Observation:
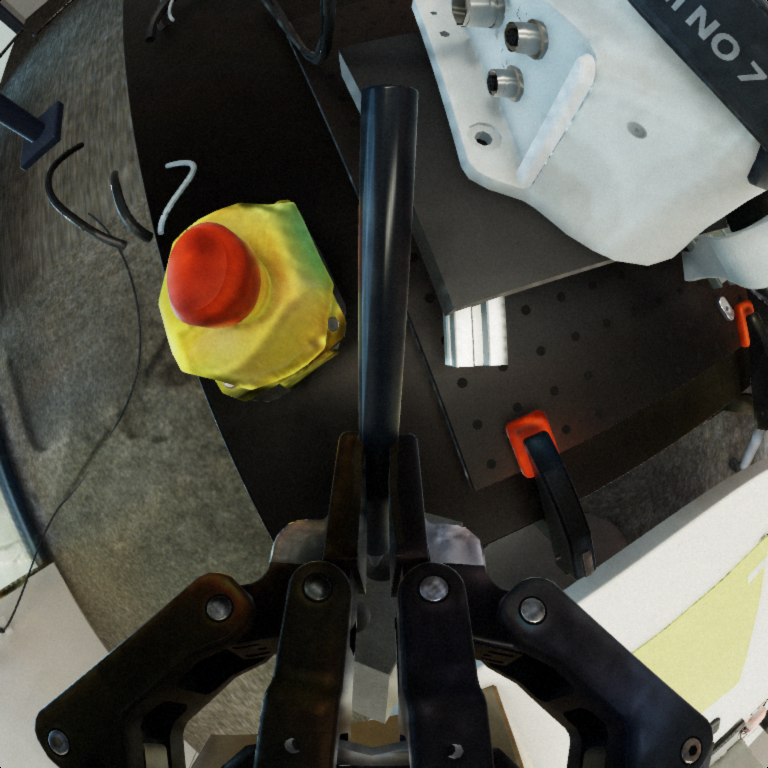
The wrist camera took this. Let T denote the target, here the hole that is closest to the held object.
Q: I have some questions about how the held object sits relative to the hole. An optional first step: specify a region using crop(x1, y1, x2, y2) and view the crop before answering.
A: crop(320, 490, 450, 620)
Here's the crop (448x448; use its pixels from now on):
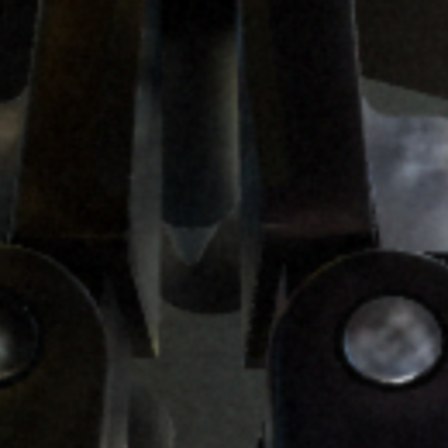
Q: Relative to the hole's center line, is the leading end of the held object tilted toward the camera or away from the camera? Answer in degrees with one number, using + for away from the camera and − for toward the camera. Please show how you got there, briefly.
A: Leading end at x=189, y=257
30 mm back along its center line: x=194, y=102
If it were straight, that would be at x=192, y=53
The difference has a component of 43.6 px toward the camera
At about 6.78 px/mm, that's 43.6 / 6.78 = 6.4 mm
Its tail end leans asin(6.4 / 30) = 12° that way, so its leading end points away from the camera
Answer: 12
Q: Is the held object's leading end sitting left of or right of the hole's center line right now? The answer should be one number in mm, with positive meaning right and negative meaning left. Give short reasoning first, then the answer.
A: Leading end at x=189, y=257, hole at x=211, y=263
Gap along the axis ≈ 3.1 mm
Pushed straight in, it lands at x=189, y=275
Its miss has a component of 21.2 px left
Scale that way ≈ 8.95 px/mm
Offset = 21.2 / 8.95 = 2.4 mm
Answer: -2.4
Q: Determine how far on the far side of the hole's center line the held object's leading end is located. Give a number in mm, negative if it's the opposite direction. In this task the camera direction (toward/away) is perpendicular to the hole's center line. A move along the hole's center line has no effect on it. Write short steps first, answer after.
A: Leading end at x=189, y=257, hole at x=211, y=263
Gap along the axis ≈ 3.1 mm
Pushed straight in, it lands at x=189, y=275
Its miss has a component of 11.8 px toward the camera
Scale that way ≈ 6.5 px/mm
Offset = 11.8 / 6.5 = 1.8 mm
Answer: -1.8
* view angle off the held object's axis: 29°
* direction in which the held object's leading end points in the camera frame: [-0.03, 0.84, 0.55]
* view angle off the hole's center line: 41°
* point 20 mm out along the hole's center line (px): x=214, y=138
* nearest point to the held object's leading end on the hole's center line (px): x=211, y=245
